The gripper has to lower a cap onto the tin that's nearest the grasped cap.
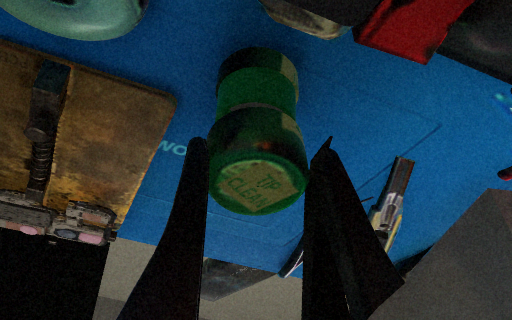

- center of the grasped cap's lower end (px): [254, 145]
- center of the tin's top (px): [255, 127]
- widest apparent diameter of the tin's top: 82 px
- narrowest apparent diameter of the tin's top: 52 px
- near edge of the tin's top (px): [256, 98]
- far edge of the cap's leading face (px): [253, 178]
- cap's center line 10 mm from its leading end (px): [256, 168]
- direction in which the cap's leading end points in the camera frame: [-0.05, -0.70, 0.71]
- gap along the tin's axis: 9 mm
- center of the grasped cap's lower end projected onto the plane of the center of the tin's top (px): [255, 122]

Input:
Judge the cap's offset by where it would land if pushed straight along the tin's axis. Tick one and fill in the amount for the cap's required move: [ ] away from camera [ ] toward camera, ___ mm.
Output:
Away from camera, 2 mm

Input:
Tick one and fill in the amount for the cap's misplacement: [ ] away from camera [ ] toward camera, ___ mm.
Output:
Toward camera, 2 mm

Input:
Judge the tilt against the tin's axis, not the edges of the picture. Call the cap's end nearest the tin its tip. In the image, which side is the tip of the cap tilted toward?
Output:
Left

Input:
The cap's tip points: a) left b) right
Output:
a

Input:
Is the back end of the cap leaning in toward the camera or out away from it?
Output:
toward
